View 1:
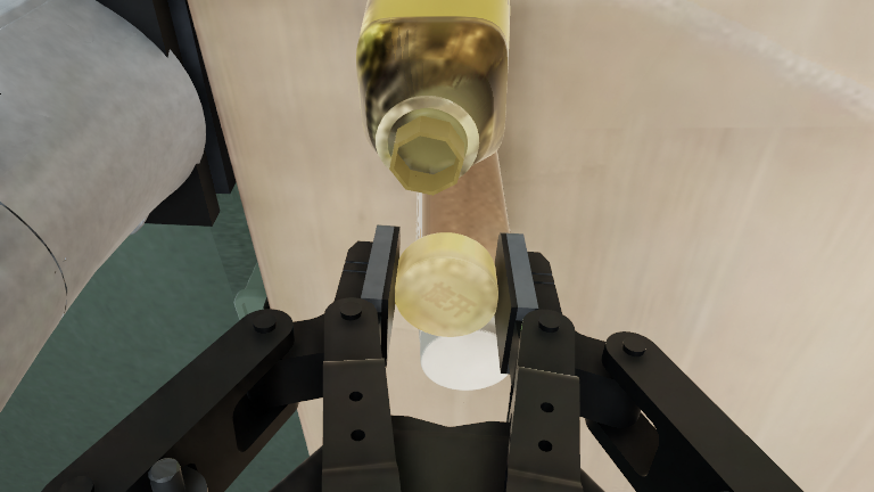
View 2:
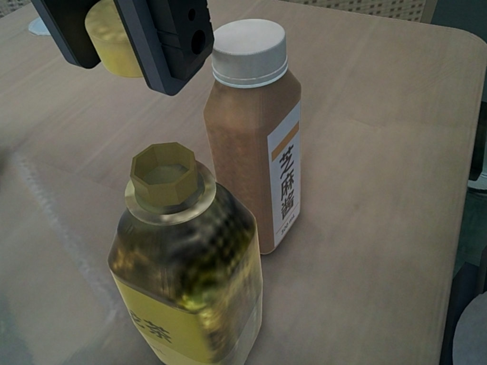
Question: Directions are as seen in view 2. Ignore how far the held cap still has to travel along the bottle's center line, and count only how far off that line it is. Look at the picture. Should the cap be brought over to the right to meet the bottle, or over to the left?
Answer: left
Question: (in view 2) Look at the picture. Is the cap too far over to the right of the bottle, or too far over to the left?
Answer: right
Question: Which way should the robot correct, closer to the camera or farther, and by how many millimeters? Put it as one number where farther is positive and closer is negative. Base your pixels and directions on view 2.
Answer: -15.5 mm
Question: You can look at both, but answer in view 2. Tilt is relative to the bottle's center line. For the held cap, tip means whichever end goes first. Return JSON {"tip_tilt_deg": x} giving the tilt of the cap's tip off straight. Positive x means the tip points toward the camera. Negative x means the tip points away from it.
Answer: {"tip_tilt_deg": -4}
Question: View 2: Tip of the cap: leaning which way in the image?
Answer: Right
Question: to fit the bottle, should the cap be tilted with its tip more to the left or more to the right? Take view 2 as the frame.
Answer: left
